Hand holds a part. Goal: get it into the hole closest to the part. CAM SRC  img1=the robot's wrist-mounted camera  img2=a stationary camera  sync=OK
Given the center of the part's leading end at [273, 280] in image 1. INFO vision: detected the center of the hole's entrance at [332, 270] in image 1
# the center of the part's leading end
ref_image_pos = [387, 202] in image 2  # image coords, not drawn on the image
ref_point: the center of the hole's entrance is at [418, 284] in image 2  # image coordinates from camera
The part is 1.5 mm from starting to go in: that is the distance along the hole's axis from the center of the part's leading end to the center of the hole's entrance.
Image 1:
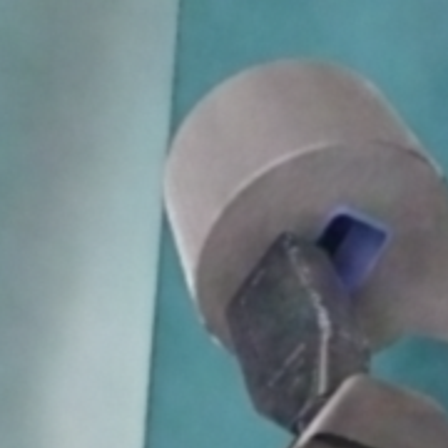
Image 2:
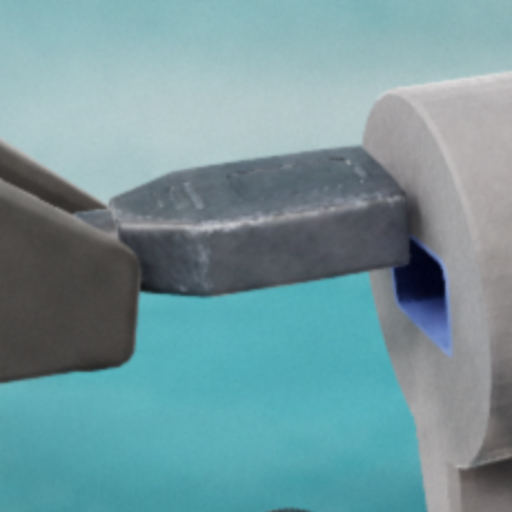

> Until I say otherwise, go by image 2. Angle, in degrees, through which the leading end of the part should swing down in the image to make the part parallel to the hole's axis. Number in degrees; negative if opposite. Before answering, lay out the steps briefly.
Leading end at [387, 202]
20 mm back along its center line: [215, 229]
If it were straight, that would be at [216, 232]
The difference has a component of 3.7 px up in the image
At about 9.2 px/mm, that's 3.7 / 9.2 = 0.4 mm
Its back end leans asin(0.4 / 20) = 1° that way, so its leading end points down in the image
Final answer: -1

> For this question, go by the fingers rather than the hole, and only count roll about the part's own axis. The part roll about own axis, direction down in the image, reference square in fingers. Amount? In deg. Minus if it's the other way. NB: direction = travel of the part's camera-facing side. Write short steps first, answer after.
Across its leading end, its midline runs from [385, 164] to [389, 239]
Square in the fingers, that would run from [383, 162] to [391, 241]
So it's rolled about 11° down in the image
Final answer: 11

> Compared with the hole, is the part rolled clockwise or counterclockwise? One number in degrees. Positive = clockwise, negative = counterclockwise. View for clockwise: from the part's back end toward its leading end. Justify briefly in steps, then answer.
Across its leading end, its midline runs from [385, 164] to [389, 239]
Matched to the hole, that would run from [384, 162] to [390, 241]
So it's rolled about 7° clockwise
Final answer: 7
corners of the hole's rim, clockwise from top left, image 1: [335, 211], [391, 231], [330, 323], [275, 308]
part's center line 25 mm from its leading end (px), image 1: [316, 390]
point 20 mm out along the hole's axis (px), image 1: [374, 352]
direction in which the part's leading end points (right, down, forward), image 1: [-0.26, -0.66, 0.71]
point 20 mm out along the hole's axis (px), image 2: [250, 318]
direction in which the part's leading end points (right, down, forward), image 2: [0.92, -0.21, 0.33]
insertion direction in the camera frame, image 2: [0.92, -0.23, 0.32]
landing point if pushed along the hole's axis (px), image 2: [399, 200]
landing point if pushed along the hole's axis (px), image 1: [271, 274]
